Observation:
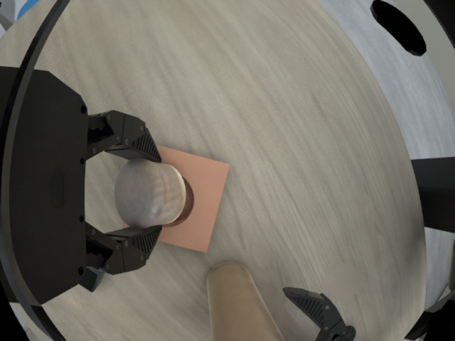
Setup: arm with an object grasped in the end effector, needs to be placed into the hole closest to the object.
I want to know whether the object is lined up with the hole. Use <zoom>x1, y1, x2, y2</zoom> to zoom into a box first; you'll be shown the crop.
<zoom>90, 130, 210, 250</zoom>
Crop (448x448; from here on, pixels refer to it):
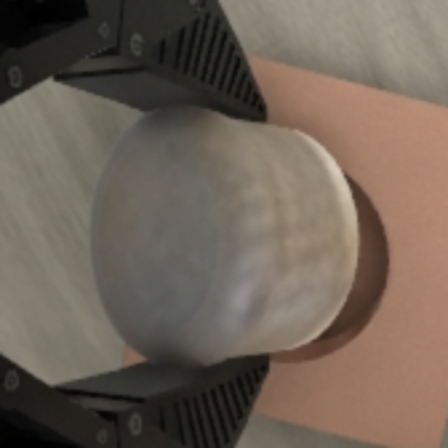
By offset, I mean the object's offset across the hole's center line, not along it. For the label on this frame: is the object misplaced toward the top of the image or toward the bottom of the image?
Top
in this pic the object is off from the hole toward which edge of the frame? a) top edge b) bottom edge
a
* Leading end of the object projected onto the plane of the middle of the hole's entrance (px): (280, 233)
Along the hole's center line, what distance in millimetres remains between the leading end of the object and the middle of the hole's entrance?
Can't tell exactly when looking along the axis: about 0 to 20 mm. A look from the side would help.
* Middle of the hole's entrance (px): (281, 258)
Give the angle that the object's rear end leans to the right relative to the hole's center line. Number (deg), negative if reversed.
-31
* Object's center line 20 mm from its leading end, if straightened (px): (256, 246)
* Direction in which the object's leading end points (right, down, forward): [0.40, 0.10, 0.91]
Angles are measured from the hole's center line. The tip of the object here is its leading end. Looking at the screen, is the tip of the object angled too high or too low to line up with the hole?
Too low
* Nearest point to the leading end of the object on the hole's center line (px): (271, 266)
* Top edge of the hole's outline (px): (280, 150)
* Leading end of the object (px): (270, 238)
